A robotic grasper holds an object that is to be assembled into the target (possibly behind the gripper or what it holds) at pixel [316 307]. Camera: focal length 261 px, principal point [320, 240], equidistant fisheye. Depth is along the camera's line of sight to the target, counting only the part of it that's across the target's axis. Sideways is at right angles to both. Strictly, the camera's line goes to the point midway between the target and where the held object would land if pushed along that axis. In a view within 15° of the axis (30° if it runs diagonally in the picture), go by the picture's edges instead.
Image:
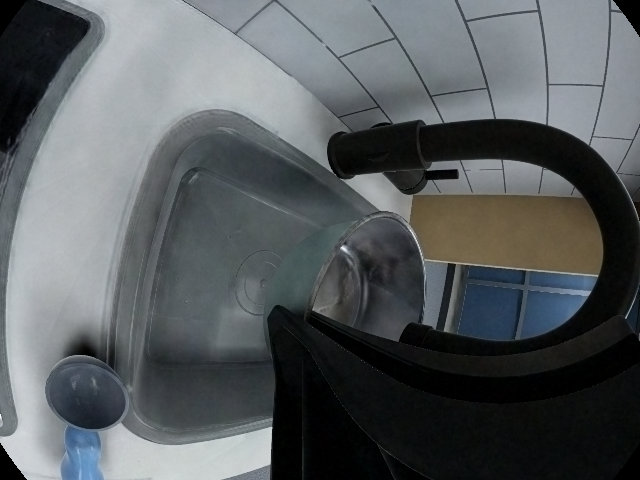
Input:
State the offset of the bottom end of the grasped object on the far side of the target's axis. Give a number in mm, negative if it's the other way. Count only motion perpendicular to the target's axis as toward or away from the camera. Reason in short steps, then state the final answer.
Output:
Leading end at [321, 306], target at [316, 307]
Gap along the axis ≈ 5.5 mm
Pushed straight in, it lands at [315, 304]
Its miss has a component of 2.3 px nearer to the camera
Scale that way ≈ 0.97 px/mm
Offset = 2.3 / 0.97 = 2.4 mm
Final answer: -2.4
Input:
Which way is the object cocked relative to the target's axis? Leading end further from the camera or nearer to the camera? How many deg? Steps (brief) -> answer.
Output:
If it were straight, the object would be seen about 51° from end-on
It's seen about 48° from end-on
Its rear end leans 51 - 48 = 3° nearer to the camera, so its leading end points further from the camera
Final answer: 3° further
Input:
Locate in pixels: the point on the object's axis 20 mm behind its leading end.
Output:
[344, 313]
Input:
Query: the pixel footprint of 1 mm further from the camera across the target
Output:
1.0
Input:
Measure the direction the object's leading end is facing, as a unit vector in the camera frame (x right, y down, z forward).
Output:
[-0.70, -0.04, 0.71]
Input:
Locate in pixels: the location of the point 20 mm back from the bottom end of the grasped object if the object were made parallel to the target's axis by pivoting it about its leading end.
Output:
[345, 313]
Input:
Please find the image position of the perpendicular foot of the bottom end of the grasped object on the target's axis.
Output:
[322, 309]
